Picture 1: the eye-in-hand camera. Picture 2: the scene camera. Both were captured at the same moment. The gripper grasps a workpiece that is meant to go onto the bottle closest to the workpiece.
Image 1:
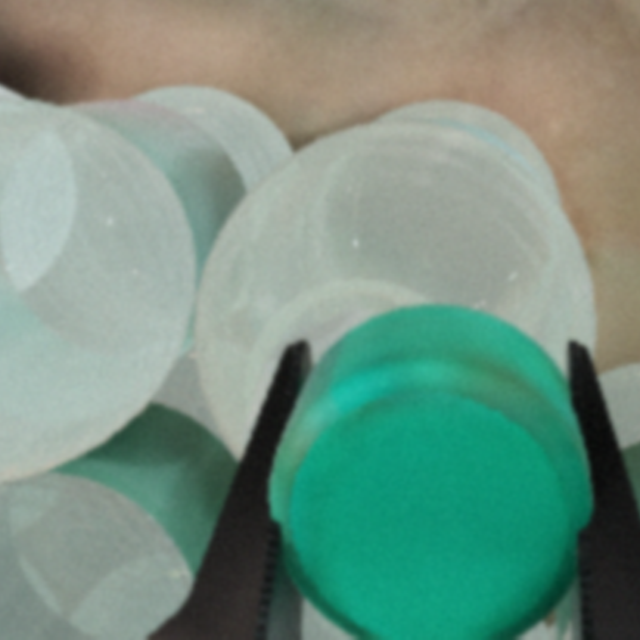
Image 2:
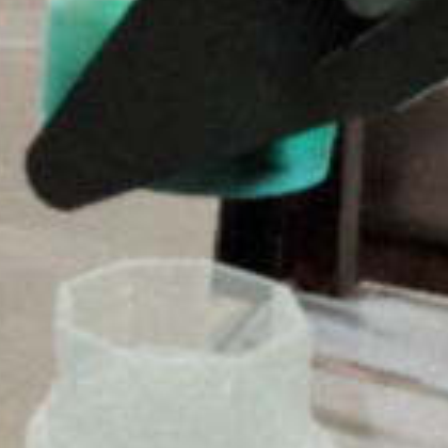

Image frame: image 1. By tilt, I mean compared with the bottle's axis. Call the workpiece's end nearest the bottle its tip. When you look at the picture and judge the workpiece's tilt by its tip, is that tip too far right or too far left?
The tip is too far left.

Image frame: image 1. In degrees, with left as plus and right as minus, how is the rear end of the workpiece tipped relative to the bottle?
-2°

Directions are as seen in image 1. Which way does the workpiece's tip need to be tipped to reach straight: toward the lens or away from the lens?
Away from the lens, by 7°.

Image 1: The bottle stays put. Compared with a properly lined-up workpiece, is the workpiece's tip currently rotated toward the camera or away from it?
The tip is rotated 7° toward the camera.

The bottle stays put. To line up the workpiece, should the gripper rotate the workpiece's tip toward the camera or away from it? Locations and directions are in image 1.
Rotate the tip 7° away from the camera.

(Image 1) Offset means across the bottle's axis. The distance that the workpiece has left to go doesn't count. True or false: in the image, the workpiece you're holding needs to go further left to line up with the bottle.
True

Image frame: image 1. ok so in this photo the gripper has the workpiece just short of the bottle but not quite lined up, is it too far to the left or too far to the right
too far to the right

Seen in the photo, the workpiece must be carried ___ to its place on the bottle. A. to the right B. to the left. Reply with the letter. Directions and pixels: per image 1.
B

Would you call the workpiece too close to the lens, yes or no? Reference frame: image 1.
Yes
